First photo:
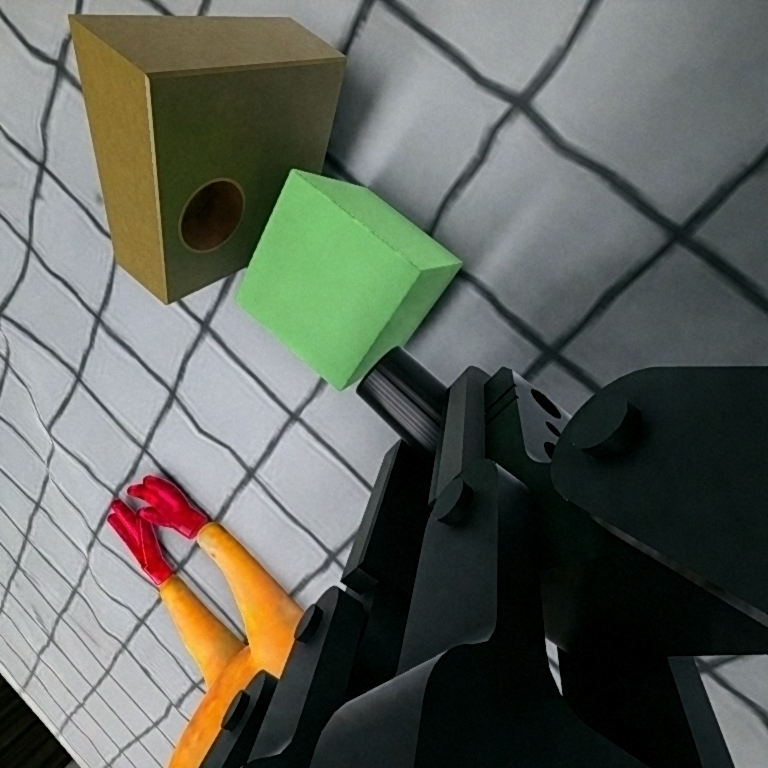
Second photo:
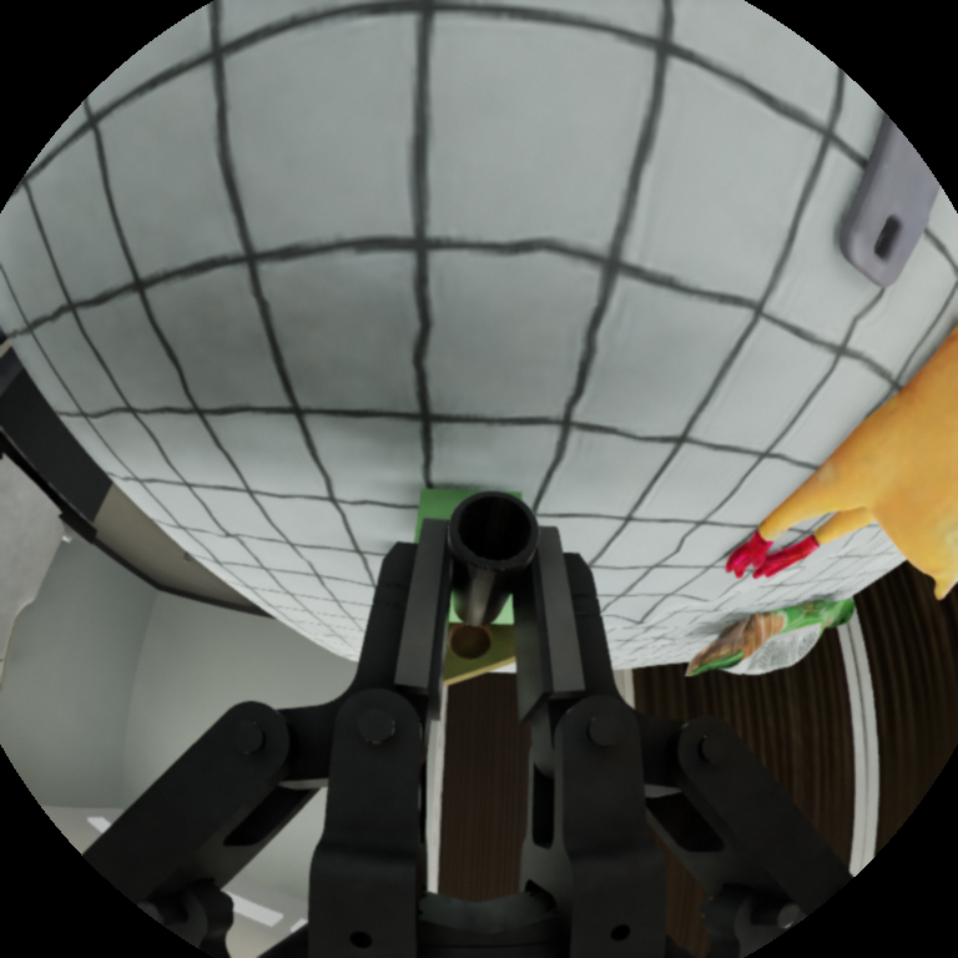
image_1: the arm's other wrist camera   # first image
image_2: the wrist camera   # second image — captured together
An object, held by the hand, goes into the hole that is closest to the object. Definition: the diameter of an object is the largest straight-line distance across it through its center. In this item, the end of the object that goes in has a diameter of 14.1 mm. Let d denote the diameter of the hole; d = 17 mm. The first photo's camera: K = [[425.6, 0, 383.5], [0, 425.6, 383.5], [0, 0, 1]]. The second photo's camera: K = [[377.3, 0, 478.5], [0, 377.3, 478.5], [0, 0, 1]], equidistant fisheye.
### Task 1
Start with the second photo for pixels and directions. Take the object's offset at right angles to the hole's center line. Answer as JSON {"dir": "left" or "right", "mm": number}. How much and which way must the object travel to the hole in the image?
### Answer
{"dir": "left", "mm": 3}

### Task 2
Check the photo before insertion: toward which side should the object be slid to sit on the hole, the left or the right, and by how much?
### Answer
The left, 3 mm

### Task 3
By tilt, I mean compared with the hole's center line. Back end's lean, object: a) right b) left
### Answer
a
